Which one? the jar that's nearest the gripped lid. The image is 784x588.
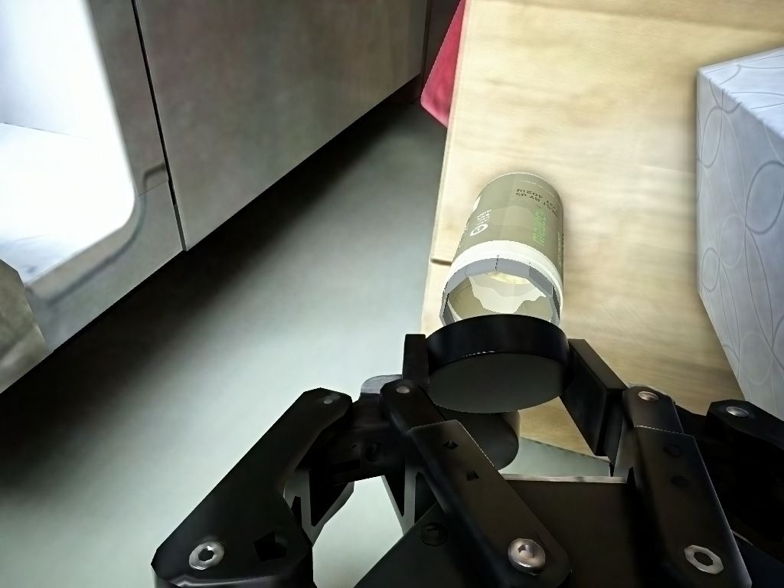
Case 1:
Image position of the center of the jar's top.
(497,319)
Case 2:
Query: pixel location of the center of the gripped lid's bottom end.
(491,351)
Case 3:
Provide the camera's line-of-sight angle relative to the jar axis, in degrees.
37°
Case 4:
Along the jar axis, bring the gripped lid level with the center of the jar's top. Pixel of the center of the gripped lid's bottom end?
(497,320)
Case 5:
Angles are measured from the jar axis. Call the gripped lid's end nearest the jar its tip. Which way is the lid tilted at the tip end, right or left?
Left
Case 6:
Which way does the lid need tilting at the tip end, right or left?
Right
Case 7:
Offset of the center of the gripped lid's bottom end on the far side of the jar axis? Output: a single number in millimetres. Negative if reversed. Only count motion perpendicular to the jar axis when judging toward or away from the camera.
1
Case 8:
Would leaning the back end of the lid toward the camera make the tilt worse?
No
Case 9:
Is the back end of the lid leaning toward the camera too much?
No
